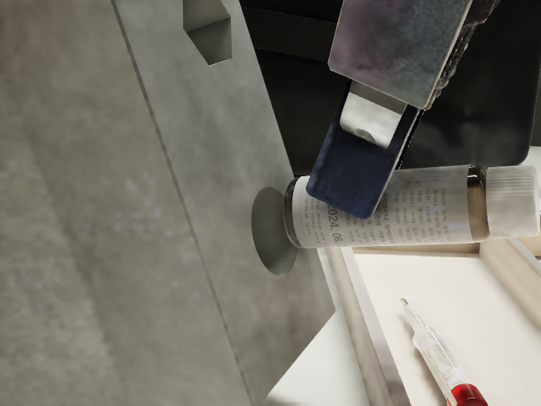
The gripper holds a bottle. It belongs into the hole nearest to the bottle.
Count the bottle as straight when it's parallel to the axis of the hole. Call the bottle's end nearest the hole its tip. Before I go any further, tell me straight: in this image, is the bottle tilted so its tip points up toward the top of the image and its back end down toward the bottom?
Yes
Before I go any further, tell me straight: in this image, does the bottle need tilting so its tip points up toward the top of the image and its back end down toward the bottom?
No
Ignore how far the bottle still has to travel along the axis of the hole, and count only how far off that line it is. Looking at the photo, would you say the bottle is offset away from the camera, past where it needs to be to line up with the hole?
Yes
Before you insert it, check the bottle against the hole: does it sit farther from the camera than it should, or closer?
Farther
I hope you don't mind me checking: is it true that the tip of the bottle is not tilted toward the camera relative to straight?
No
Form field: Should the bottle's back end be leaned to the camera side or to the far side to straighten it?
The back end should be leaned 7° to the camera side.
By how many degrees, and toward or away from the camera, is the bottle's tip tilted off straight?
7 degrees, toward the camera.
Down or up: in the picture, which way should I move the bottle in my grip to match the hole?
down
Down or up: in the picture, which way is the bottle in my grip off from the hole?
up
